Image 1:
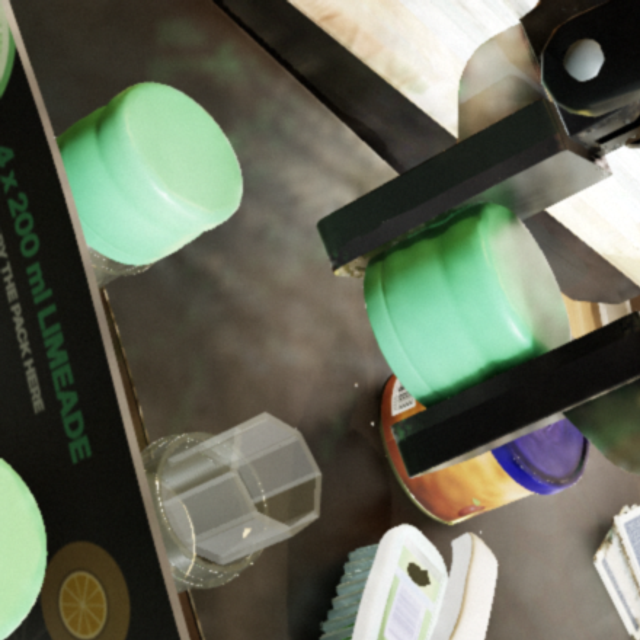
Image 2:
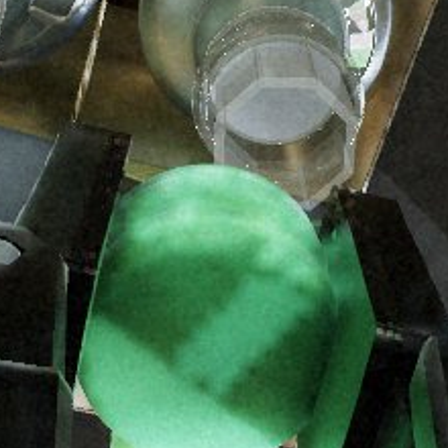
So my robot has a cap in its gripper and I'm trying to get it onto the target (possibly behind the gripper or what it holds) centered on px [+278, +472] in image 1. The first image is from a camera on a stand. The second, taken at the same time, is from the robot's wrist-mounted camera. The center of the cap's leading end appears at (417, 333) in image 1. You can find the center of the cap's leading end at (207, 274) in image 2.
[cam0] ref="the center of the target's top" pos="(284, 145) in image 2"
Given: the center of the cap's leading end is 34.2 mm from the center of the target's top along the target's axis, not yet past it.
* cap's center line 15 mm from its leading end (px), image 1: (508, 291)
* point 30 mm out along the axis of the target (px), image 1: (431, 404)
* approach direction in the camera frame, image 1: [-0.85, 0.38, 0.37]
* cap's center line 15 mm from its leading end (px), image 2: (207, 336)
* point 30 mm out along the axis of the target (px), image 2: (299, 241)
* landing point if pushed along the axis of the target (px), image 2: (209, 159)
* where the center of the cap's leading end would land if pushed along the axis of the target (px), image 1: (240, 419)
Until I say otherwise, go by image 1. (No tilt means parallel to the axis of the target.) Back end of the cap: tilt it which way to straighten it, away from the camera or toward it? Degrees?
Toward the camera, 4°
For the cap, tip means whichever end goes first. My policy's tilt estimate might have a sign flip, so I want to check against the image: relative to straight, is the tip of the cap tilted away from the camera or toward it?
The tip is tilted toward the camera.
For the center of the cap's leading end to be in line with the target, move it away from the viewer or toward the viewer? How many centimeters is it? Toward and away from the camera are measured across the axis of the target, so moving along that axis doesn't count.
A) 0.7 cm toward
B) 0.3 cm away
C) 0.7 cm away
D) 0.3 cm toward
B
